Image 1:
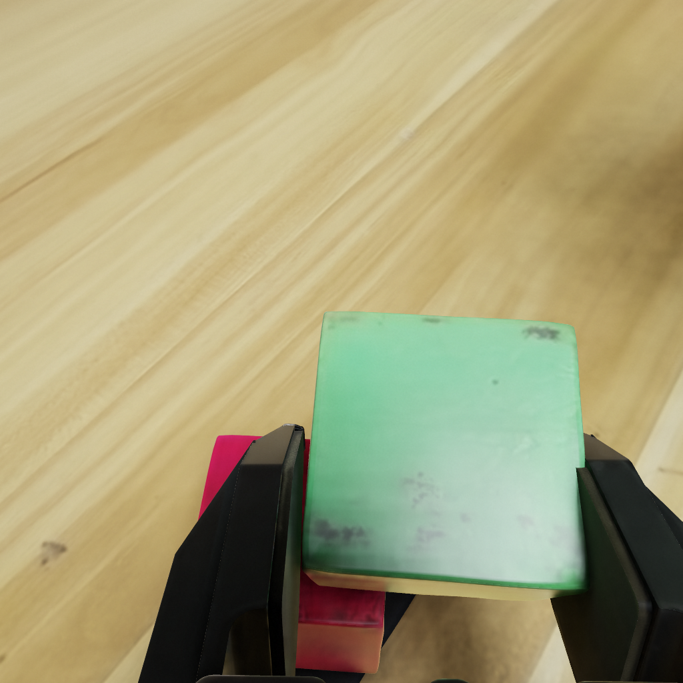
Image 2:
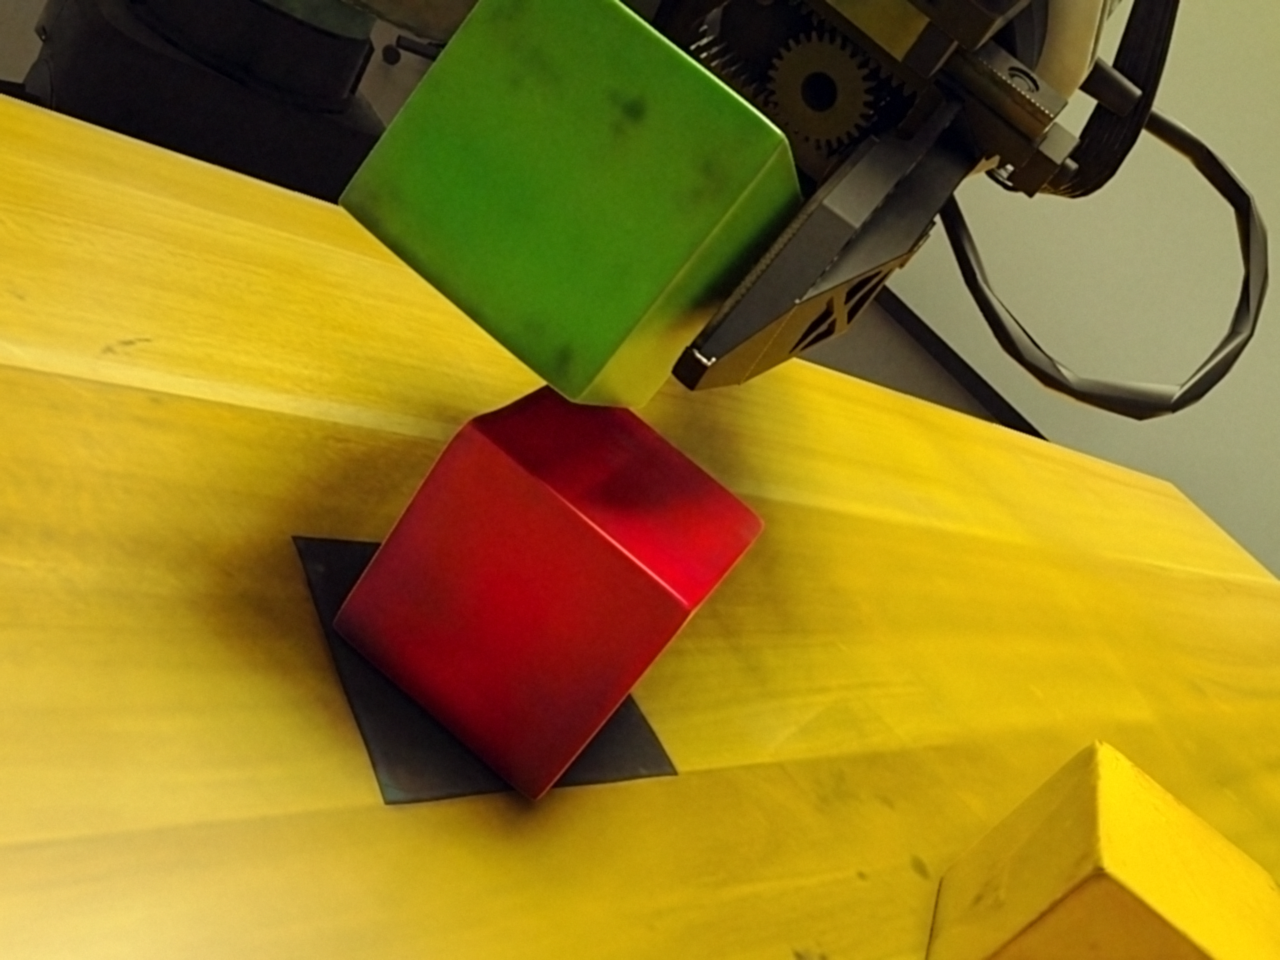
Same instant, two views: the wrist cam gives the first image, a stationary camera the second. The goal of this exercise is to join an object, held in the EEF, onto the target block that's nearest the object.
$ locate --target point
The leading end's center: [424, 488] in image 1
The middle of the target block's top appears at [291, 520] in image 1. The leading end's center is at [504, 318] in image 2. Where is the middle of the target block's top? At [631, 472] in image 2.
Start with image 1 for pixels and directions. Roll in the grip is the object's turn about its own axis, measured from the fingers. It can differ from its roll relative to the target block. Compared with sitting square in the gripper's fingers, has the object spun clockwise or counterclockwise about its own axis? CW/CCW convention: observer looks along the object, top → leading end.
clockwise
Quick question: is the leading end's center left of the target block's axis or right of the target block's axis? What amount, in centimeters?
right, 2.64 cm
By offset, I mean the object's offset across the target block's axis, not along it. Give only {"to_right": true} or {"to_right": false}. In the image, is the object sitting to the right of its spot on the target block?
{"to_right": true}
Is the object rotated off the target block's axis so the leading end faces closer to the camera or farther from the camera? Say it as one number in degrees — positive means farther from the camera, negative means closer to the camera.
15
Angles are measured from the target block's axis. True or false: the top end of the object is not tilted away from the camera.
True
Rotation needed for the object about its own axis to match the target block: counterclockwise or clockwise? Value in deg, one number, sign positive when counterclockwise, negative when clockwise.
1
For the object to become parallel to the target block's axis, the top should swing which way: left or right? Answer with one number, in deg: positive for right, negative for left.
1
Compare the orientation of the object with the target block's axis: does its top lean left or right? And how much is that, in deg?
left, 1°
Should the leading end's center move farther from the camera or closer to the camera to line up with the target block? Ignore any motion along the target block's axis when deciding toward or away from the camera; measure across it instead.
closer
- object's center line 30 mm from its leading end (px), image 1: [440, 450]
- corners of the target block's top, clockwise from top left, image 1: [214, 431], [389, 441], [385, 627], [176, 613]
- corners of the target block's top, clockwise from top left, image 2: [459, 414], [583, 365], [772, 520], [695, 613]
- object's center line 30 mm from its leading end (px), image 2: [638, 141]
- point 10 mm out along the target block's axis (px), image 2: [670, 419]
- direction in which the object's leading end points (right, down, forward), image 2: [-0.62, 0.76, 0.17]
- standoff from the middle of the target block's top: 0.79 cm
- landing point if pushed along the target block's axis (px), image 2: [476, 363]
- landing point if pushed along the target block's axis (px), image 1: [420, 505]
